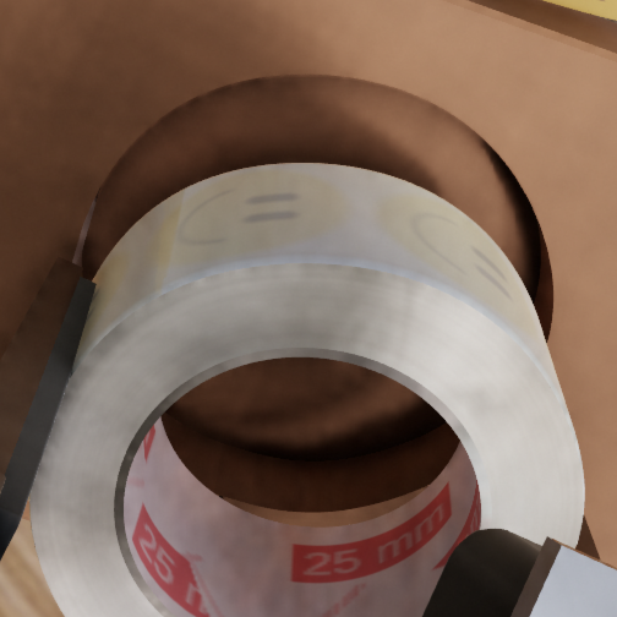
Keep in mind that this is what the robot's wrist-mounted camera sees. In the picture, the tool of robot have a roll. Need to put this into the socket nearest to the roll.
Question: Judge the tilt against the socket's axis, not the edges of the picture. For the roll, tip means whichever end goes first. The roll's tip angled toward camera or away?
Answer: toward
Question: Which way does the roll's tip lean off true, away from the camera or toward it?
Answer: Toward
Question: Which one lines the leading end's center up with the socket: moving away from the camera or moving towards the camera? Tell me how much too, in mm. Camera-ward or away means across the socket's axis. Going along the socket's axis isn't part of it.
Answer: towards, 5 mm
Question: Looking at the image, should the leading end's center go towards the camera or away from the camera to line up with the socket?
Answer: towards
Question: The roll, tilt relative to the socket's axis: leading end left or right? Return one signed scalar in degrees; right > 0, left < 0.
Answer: -1
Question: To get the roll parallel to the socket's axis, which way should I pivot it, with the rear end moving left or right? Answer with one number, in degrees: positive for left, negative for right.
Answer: +1
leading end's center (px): (302, 385)
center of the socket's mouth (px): (305, 307)
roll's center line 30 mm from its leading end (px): (296, 515)
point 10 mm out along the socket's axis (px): (303, 338)
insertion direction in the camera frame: [0.05, -0.40, 0.91]
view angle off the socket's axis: 26°
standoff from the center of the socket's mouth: 14 mm
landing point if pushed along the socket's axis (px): (305, 339)
